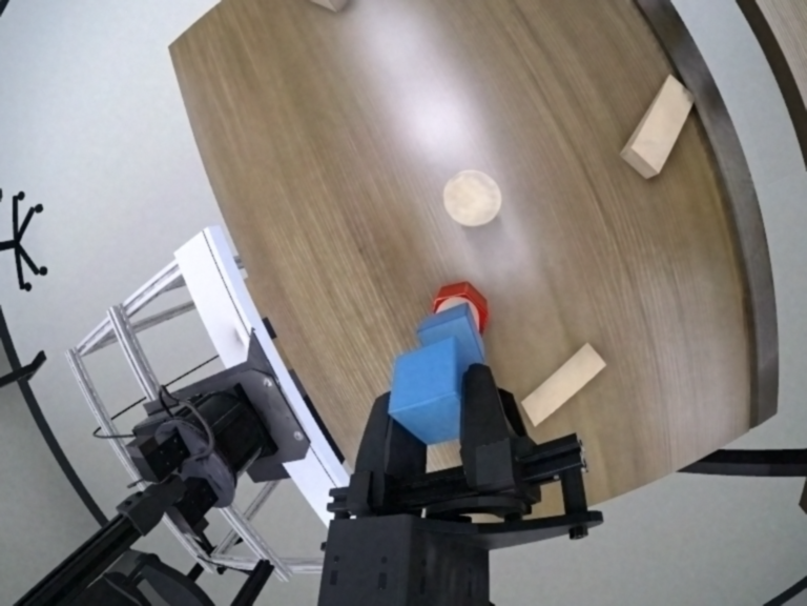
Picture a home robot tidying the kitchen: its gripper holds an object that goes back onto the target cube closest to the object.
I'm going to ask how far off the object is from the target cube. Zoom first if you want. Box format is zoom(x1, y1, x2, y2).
zoom(330, 250, 530, 450)
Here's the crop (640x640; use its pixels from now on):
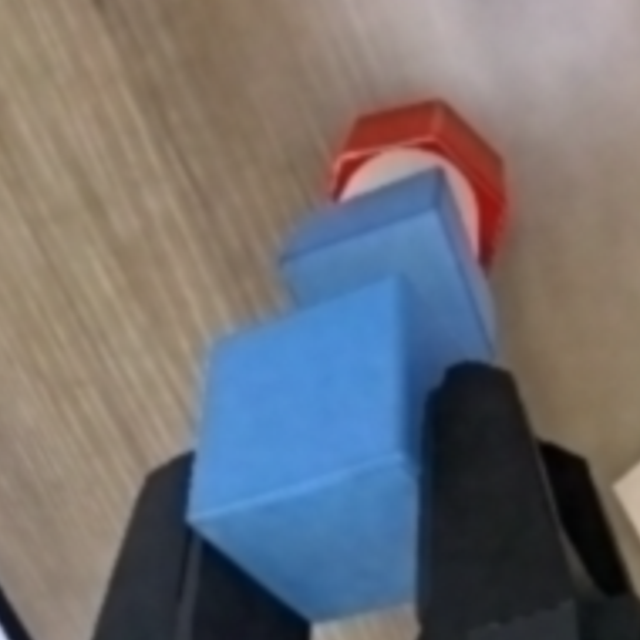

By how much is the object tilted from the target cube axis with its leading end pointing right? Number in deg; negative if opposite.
-9

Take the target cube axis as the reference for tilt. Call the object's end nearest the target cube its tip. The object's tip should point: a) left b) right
b

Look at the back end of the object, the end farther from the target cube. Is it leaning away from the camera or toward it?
Away

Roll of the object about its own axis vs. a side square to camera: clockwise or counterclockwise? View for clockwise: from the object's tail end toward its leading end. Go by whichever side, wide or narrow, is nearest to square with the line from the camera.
Counterclockwise

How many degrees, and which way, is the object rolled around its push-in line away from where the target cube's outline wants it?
7° counterclockwise.

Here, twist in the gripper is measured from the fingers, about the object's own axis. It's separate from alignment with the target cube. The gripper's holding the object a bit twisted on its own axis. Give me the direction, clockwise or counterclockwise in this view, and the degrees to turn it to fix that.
Counterclockwise, 3°

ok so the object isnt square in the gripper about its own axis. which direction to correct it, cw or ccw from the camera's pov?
ccw

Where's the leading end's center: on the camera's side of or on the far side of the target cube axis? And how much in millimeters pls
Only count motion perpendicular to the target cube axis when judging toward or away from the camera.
Camera's side, 3.9 mm

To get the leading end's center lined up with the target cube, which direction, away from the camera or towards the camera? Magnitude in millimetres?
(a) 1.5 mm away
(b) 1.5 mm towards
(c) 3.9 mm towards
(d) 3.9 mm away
d
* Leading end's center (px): (358, 371)
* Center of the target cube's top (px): (387, 312)
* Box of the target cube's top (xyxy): [274, 203, 498, 413]
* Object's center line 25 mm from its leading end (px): (355, 528)
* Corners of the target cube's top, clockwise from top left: (274, 260), (438, 203), (498, 363), (338, 413)
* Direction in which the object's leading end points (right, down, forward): [0.08, -0.65, 0.76]
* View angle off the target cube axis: 21°
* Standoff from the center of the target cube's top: 33.4 mm
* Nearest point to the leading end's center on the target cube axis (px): (370, 400)
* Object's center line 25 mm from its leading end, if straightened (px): (337, 458)
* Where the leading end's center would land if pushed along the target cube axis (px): (377, 288)
